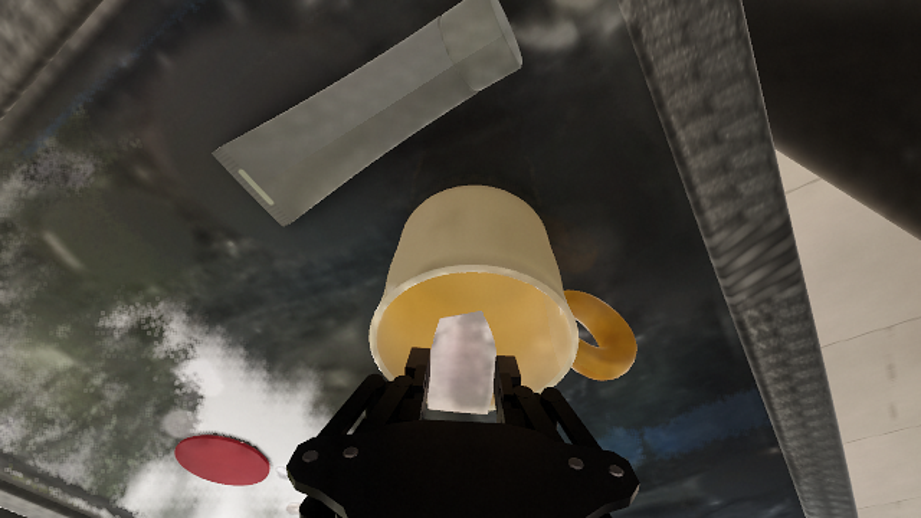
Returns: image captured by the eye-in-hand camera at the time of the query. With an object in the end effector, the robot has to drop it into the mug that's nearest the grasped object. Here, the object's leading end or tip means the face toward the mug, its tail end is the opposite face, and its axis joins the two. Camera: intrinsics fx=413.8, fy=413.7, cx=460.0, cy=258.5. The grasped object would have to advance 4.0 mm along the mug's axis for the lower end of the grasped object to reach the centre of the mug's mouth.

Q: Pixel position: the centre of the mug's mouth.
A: (473, 350)
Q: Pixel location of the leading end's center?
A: (464, 354)
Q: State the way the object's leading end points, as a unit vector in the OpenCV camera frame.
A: [0.03, -0.48, 0.87]
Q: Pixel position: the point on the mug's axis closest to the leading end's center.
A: (473, 357)
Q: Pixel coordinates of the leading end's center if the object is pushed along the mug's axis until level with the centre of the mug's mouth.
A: (464, 347)
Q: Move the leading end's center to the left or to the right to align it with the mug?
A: Right
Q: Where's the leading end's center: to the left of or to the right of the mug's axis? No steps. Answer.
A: Left
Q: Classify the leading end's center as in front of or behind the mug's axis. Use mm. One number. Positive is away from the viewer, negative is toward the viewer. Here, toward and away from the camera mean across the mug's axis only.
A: -1.5
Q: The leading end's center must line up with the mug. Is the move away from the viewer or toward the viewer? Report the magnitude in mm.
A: Away, 1.5 mm
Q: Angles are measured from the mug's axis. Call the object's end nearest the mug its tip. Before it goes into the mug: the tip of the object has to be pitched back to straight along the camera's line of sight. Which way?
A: Toward the lens
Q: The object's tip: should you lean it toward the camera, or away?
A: toward
